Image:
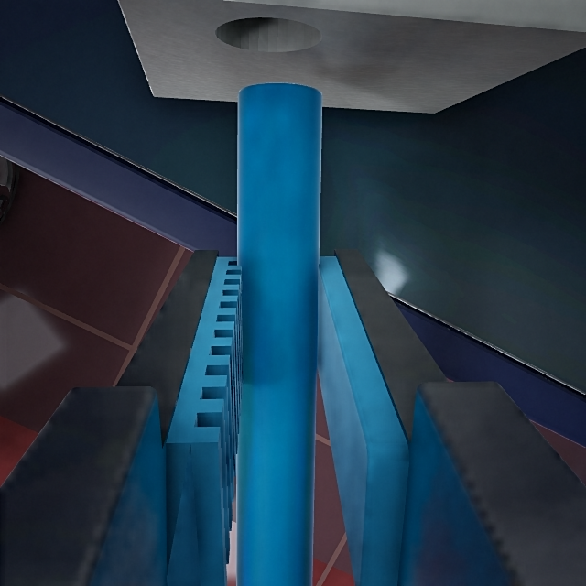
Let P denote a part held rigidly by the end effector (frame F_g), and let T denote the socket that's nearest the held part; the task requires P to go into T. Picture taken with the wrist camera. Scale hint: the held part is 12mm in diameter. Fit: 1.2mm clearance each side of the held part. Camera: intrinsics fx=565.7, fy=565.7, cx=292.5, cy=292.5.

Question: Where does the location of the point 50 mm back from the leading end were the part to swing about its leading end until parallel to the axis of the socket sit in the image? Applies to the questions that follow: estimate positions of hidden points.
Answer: [273, 430]
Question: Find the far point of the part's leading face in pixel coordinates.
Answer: [279, 101]
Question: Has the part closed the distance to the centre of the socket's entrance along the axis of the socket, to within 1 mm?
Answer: No
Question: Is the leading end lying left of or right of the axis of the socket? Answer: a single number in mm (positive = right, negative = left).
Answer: 2
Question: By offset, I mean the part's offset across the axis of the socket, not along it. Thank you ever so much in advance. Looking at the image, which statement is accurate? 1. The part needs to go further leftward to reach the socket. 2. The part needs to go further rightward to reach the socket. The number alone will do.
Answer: 1
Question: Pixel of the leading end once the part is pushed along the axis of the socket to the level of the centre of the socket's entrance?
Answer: [281, 43]
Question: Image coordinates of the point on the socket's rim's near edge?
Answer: [268, 17]
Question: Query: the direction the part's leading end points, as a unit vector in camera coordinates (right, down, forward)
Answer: [0.02, -0.99, -0.12]
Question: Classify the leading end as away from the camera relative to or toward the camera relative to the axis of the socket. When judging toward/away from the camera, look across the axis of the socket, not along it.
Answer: Away
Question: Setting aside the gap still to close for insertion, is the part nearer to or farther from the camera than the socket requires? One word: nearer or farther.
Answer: farther
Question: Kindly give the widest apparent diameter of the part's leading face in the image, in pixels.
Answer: 85 px
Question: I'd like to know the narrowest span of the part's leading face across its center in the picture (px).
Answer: 20 px
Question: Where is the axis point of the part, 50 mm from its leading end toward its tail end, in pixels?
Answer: [276, 431]
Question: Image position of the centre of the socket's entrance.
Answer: [269, 36]
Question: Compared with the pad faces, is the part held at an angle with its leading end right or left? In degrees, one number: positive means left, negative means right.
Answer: -1.1
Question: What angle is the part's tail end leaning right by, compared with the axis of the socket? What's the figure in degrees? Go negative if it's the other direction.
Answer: 0.5
